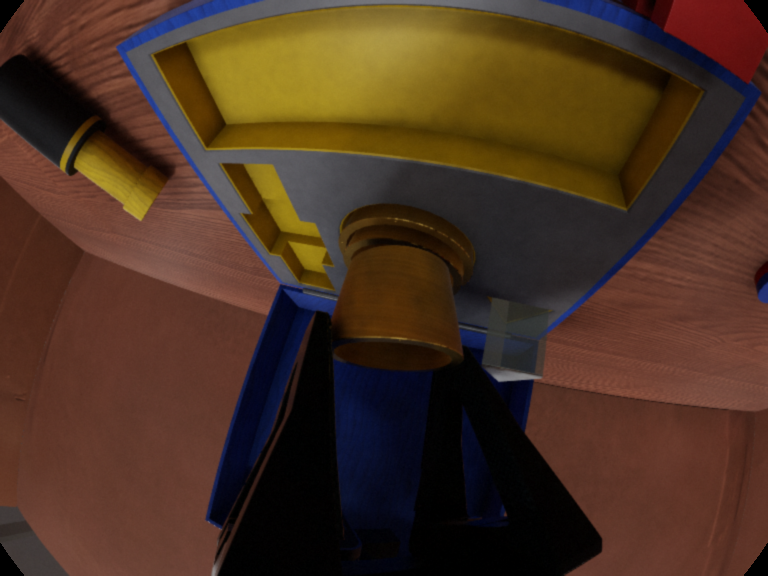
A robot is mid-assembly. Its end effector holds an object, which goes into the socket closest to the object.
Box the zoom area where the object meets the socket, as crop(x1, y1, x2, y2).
crop(260, 130, 580, 450)
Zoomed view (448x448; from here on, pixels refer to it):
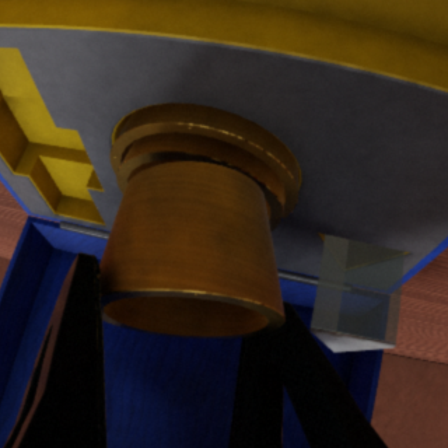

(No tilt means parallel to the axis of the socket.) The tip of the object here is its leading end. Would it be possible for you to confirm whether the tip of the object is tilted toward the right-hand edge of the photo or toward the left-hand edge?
It is tilted toward the left-hand edge.

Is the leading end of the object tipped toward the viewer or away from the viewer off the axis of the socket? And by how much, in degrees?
Away, 2.6 degrees

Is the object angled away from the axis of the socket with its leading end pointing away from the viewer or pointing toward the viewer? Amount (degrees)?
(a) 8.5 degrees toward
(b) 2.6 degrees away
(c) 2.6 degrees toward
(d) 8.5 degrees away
b

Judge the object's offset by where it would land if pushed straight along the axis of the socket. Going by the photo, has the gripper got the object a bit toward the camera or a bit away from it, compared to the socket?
A bit toward the camera, 20 mm.

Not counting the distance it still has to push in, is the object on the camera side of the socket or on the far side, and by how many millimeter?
On the camera side, 20 mm.

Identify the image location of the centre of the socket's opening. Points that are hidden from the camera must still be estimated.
(198, 202)

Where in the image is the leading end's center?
(194, 198)

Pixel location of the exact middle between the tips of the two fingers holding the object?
(182, 294)

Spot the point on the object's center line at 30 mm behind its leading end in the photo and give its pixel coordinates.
(185, 319)

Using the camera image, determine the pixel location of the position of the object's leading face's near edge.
(204, 160)

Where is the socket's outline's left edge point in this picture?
(127, 182)

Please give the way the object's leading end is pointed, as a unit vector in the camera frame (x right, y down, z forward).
[0.09, -0.90, 0.43]

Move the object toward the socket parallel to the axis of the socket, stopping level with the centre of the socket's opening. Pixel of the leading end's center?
(203, 167)

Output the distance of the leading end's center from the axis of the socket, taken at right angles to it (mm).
20 mm
